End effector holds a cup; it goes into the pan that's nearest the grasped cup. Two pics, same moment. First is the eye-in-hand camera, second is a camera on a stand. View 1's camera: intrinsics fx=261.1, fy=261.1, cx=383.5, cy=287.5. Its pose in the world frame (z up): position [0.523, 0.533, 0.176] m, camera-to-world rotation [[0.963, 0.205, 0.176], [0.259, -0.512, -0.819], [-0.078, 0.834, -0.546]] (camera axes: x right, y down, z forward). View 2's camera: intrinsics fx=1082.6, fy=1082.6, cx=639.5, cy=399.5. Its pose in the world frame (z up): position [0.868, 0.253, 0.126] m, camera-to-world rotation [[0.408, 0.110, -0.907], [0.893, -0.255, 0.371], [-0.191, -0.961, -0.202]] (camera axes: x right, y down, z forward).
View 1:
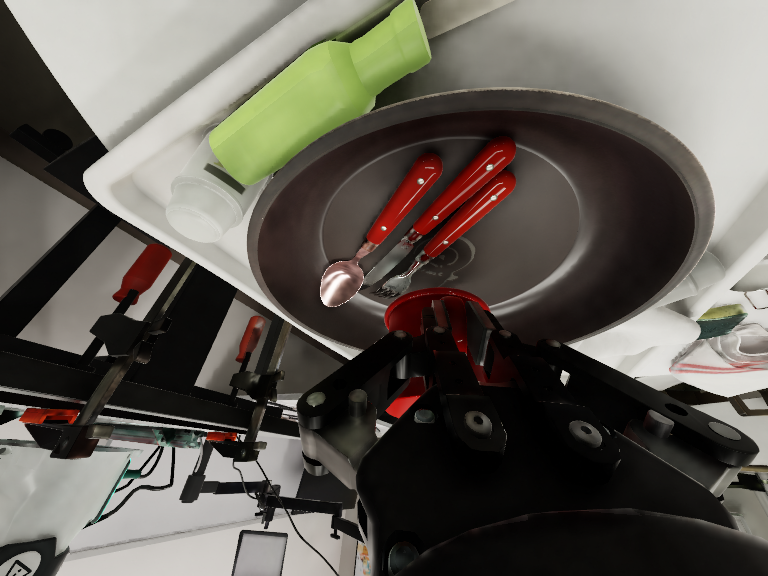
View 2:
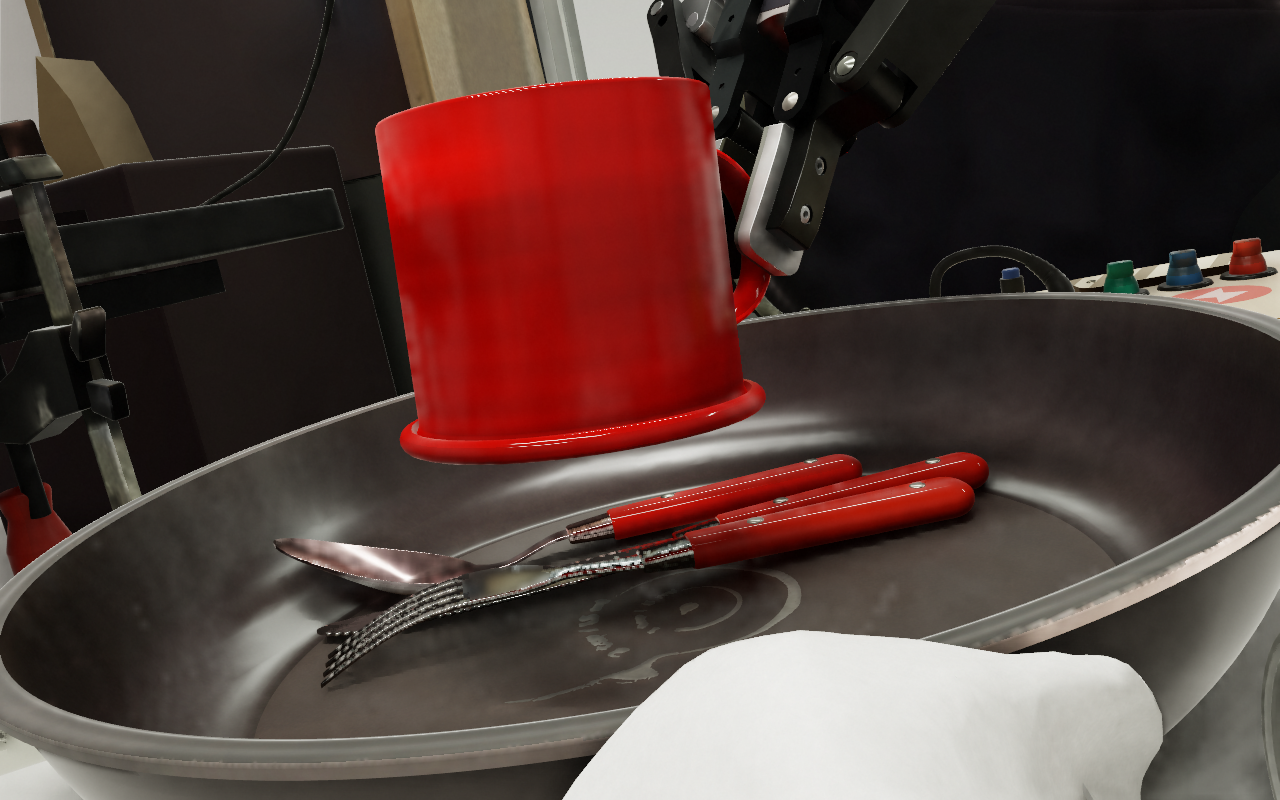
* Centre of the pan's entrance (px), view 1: (441, 304)
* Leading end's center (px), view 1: (435, 317)
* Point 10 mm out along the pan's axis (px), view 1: (441, 315)
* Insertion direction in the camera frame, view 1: [0.08, -0.83, 0.55]
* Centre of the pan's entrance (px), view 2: (638, 431)
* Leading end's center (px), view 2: (586, 426)
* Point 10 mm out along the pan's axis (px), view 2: (630, 394)
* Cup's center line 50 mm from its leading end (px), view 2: (559, 228)
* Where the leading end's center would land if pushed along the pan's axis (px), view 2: (590, 446)
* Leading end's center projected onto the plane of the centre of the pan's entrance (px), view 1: (435, 312)

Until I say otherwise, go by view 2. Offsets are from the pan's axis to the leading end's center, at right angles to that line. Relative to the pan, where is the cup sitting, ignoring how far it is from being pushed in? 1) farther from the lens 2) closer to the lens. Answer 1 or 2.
2

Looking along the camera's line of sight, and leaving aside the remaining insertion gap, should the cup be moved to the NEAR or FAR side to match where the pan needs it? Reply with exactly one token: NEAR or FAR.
FAR

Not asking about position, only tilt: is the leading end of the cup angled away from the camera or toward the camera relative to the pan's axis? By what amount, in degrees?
Toward, 3°

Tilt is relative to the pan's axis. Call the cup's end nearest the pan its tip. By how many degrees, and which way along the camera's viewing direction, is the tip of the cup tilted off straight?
3° toward the camera

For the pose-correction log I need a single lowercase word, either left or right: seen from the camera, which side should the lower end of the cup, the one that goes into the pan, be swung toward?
right

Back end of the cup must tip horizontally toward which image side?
Left

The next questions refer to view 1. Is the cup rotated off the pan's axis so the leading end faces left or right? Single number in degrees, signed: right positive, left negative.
-1

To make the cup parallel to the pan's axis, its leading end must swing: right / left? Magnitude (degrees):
Right, 1°

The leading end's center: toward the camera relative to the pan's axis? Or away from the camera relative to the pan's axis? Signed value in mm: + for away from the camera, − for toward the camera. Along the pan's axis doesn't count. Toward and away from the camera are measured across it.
13.3
